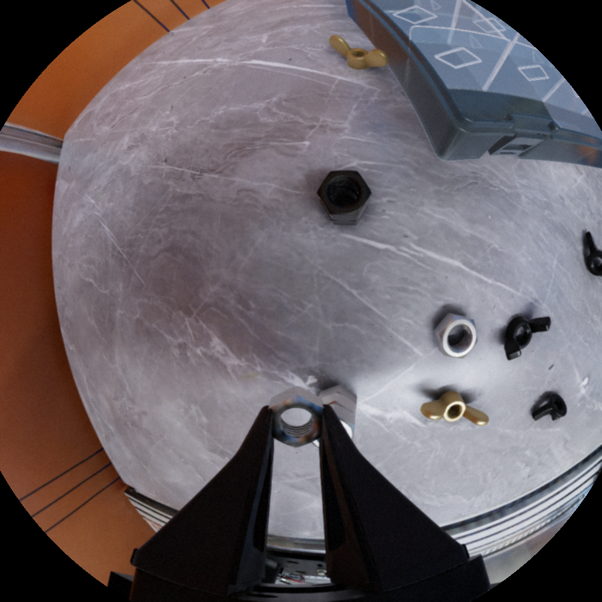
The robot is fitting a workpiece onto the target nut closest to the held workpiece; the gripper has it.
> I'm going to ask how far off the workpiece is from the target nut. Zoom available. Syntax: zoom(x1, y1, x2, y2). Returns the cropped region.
zoom(220, 300, 390, 470)
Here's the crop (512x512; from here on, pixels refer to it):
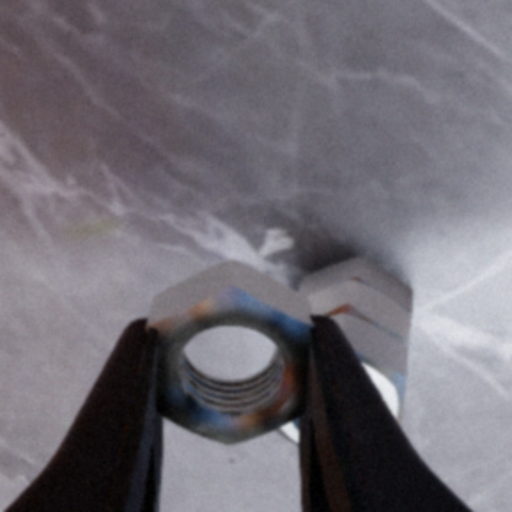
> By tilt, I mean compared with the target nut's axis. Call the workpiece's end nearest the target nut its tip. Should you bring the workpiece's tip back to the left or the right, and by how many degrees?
The right, 14°
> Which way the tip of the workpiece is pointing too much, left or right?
It points too much to the left.
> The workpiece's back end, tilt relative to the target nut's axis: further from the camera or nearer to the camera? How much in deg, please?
nearer, 8°
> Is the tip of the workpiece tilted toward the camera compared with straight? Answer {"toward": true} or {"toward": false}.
{"toward": false}
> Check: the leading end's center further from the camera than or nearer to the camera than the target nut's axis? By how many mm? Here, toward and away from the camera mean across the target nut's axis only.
nearer, 15 mm
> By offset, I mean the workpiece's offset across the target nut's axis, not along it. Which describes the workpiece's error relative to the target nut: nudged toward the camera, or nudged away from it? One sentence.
It's nudged toward the camera.
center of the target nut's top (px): [332, 408]
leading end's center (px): [230, 335]
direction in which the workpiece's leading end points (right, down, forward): [-0.03, -0.02, 1.00]
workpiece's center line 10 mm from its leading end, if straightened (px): [211, 370]
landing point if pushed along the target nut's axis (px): [244, 307]
